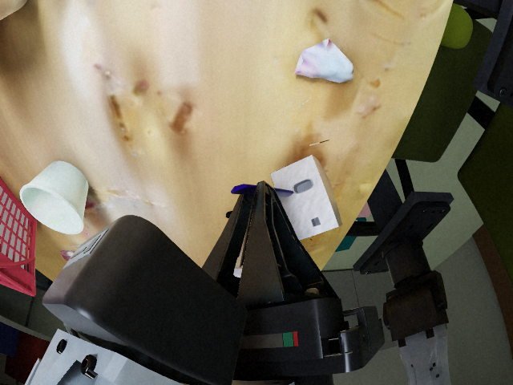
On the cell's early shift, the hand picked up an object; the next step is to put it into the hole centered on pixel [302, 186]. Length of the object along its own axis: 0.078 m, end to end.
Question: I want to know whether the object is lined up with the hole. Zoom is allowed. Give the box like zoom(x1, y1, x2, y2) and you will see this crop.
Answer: zoom(240, 130, 340, 230)
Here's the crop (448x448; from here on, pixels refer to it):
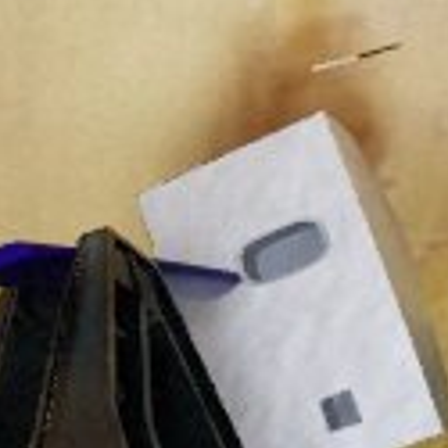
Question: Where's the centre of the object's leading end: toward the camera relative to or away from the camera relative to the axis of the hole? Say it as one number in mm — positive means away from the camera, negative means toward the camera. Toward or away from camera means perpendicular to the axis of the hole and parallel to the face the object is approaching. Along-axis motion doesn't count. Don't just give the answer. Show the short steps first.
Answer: Leading end at (222, 287), hole at (282, 251)
Gap along the axis ≈ 6.1 mm
Pushed straight in, it lands at (232, 289)
Its miss has a component of 39.6 px away from the camera
Scale that way ≈ 5.03 px/mm
Offset = 39.6 / 5.03 = 7.9 mm
Answer: 7.9
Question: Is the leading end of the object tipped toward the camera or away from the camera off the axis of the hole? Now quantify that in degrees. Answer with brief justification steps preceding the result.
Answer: If it were straight, the object would be seen about 19° from end-on
It's seen about 22° from end-on
Its back end leans 22 - 19 = 3° away from the camera, so its leading end points toward the camera
Answer: 3° toward
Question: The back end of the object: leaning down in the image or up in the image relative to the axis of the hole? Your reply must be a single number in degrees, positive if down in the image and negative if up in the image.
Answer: 2
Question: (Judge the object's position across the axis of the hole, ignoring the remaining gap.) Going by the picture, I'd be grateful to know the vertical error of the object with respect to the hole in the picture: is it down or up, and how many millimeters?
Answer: Down, 9.3 mm
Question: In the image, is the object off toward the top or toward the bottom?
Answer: Bottom
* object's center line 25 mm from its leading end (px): (166, 281)
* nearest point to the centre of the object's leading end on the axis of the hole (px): (273, 248)
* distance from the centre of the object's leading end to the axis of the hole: 12.2 mm
